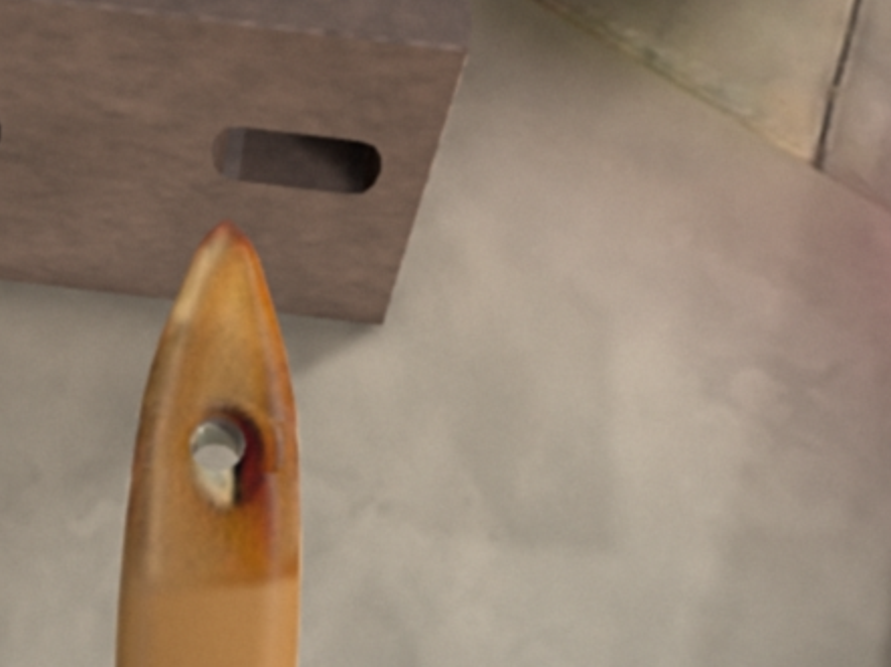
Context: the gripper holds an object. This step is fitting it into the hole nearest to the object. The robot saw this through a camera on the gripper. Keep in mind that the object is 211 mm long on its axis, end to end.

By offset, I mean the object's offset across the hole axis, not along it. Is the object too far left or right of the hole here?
left
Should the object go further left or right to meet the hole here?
right
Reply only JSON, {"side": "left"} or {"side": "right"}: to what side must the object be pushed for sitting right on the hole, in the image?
{"side": "right"}
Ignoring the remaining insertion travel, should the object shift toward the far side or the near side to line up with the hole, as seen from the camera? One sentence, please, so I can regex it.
It should shift toward the far side.
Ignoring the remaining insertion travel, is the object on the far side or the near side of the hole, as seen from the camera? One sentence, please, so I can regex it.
It is on the near side.
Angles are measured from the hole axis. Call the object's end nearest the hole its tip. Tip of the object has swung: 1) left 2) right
1
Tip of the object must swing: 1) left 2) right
2
